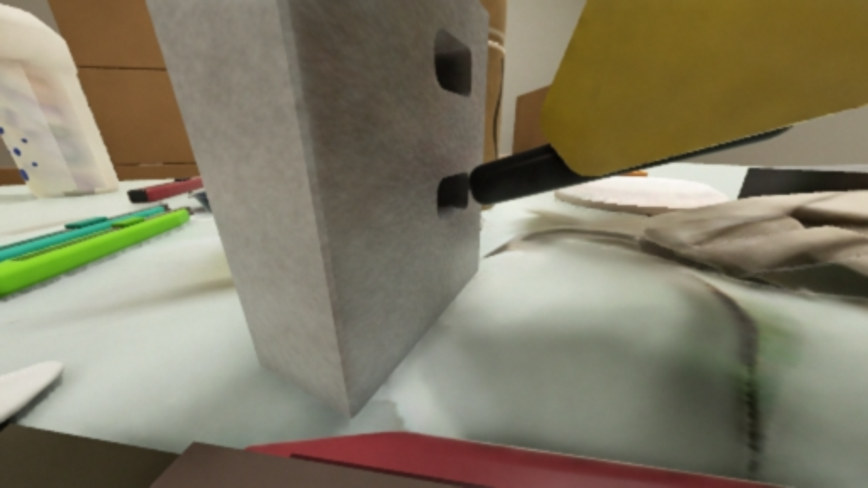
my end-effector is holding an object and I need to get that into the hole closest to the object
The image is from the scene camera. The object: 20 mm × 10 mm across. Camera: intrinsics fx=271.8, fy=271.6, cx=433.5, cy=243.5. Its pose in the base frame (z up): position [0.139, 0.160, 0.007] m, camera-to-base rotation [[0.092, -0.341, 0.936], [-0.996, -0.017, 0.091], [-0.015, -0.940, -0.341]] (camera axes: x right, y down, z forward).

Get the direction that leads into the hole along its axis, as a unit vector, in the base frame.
[0.39, 0.92, 0.00]

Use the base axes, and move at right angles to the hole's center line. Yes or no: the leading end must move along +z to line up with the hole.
No

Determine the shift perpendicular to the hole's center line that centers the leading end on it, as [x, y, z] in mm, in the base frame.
[-2.5, 1.0, -2.5]

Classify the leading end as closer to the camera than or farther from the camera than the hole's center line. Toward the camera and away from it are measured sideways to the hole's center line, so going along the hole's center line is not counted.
Farther

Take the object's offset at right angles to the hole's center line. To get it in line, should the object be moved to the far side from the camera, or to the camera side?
To the camera side, 2.2 mm.

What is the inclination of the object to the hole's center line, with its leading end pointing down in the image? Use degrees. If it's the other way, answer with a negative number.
18

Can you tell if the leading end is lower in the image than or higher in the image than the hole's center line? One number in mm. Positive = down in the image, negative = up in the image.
-2.9

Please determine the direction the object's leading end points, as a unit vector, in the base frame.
[0.31, 0.90, -0.30]
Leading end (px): [477, 185]
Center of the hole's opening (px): [454, 195]
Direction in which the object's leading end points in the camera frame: [-0.86, 0.16, 0.48]
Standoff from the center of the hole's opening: 5.4 mm
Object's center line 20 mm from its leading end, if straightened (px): [559, 190]
